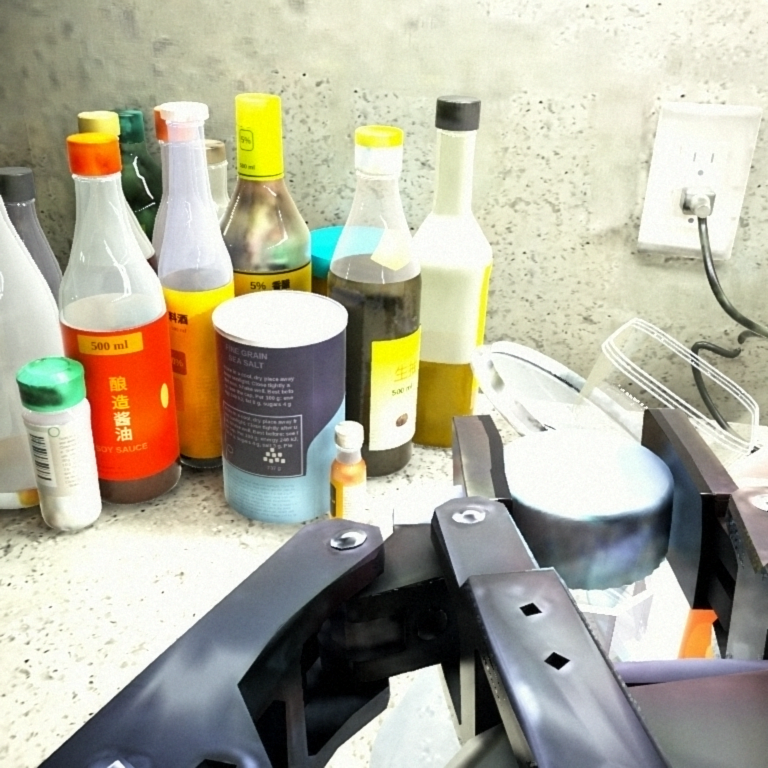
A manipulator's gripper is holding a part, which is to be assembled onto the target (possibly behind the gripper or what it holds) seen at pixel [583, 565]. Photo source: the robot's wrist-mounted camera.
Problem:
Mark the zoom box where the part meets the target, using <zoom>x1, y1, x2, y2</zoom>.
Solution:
<zoom>390, 350, 720, 680</zoom>
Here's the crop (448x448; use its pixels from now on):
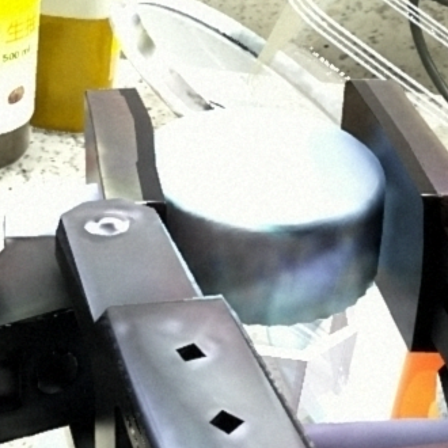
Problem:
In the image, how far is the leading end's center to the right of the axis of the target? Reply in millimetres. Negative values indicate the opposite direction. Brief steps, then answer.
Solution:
Leading end at x=252, y=252, target at x=262, y=293
Gap along the axis ≈ 6.7 mm
Pushed straight on, it lands at x=245, y=291
Its miss has a component of 16.3 px to the left
Scale that way ≈ 7.45 px/mm
Offset = 16.3 / 7.45 = 2.2 mm
Answer: -2.2
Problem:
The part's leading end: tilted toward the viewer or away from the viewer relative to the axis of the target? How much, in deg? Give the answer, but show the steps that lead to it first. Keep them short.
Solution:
Leading end at x=252, y=252
10 mm back along its center line: x=256, y=189
If it were straight, that would be at x=262, y=191
The difference has a component of 0.7 px away from the viewer
At about 4.07 px/mm, that's 0.7 / 4.07 = 0.2 mm
Its top leans asin(0.2 / 10) = 1° that way, so its leading end points toward the viewer
Answer: toward, 1 deg
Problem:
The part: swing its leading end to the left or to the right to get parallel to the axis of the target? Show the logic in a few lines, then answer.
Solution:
Leading end at x=252, y=252
10 mm back along its center line: x=256, y=189
If it were straight, that would be at x=262, y=191
The difference has a component of 6.0 px to the left
At about 7.78 px/mm, that's 6.0 / 7.78 = 0.8 mm
Its top leans asin(0.8 / 10) = 5° that way, so its leading end points to the right
Answer: left
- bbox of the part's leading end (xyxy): [132, 189, 376, 328]
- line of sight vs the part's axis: 56 deg
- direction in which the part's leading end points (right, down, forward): [0.04, 0.91, 0.42]
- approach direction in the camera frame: [-0.03, 0.89, 0.45]
